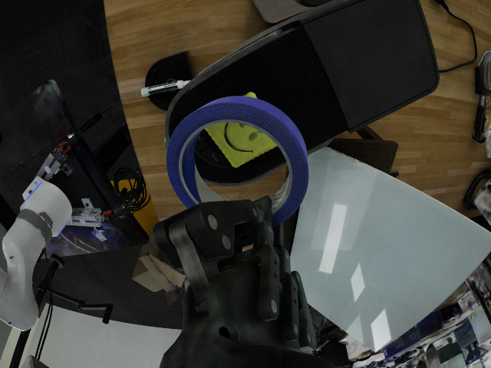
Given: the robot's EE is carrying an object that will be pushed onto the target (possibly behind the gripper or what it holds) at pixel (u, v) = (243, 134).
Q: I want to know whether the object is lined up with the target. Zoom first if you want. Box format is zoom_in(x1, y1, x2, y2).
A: zoom_in(170, 40, 410, 280)
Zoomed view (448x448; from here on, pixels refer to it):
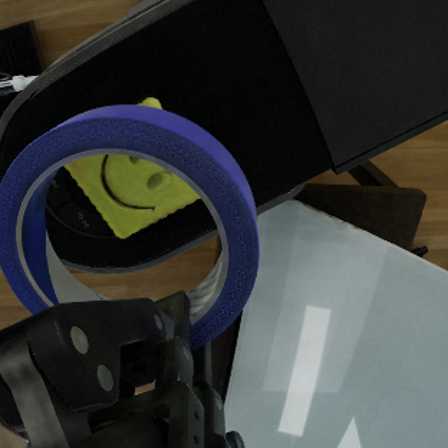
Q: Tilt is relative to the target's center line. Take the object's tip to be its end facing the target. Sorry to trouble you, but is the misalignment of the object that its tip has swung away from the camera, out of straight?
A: Yes
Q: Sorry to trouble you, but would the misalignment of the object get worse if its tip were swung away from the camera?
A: Yes
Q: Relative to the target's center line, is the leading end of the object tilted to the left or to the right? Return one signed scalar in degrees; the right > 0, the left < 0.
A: 13
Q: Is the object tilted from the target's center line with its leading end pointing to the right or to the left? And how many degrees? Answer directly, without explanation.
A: 13° right
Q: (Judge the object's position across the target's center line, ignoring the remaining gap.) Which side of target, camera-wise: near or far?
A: Far.
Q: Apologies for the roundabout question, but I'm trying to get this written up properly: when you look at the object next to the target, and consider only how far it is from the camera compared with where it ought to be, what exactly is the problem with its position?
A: It's too far from the camera
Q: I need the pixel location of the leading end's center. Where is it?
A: (131, 227)
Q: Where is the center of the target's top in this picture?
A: (136, 176)
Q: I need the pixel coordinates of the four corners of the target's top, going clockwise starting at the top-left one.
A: (58, 159), (156, 100), (212, 194), (120, 242)
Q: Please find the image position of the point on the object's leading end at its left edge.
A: (18, 219)
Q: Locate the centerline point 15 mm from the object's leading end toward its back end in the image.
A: (122, 244)
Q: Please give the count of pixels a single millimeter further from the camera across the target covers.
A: 2.0
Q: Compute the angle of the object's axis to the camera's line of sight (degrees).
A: 28
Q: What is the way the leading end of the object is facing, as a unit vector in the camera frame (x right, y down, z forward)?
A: [0.20, -0.50, 0.84]
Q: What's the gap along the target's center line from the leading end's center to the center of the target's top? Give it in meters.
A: 0.0245 m
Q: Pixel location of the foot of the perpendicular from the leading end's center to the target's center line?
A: (137, 200)
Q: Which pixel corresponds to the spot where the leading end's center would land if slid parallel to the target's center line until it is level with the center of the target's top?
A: (131, 201)
